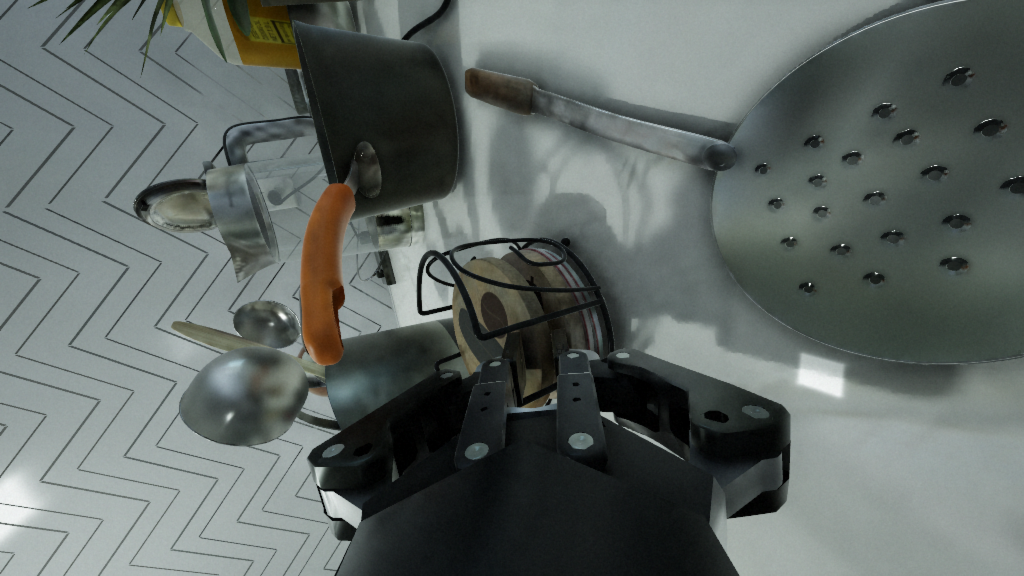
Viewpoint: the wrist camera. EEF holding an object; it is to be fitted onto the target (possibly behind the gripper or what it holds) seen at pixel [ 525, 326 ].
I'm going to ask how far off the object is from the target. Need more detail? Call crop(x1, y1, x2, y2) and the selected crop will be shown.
crop(380, 230, 700, 550)
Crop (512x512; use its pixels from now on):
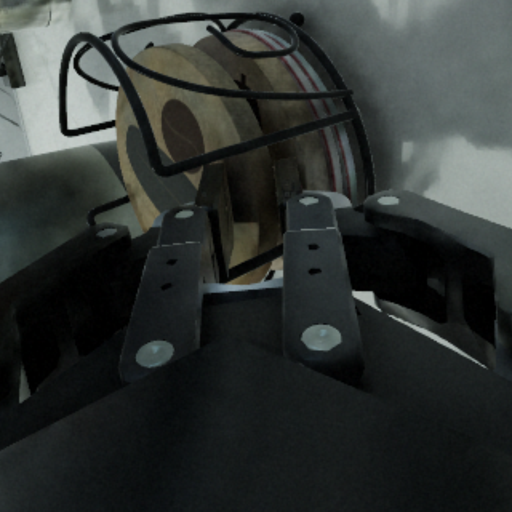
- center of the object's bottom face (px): (194, 168)
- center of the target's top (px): (233, 153)
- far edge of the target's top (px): (191, 167)
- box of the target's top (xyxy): [179, 35, 308, 270]
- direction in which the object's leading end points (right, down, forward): [0.81, -0.20, 0.56]
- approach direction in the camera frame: [0.87, -0.24, 0.43]
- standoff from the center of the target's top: 18.0 mm
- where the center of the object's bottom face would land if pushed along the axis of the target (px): (233, 155)
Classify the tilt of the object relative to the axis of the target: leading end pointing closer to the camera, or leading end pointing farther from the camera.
farther
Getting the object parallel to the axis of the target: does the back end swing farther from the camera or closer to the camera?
farther
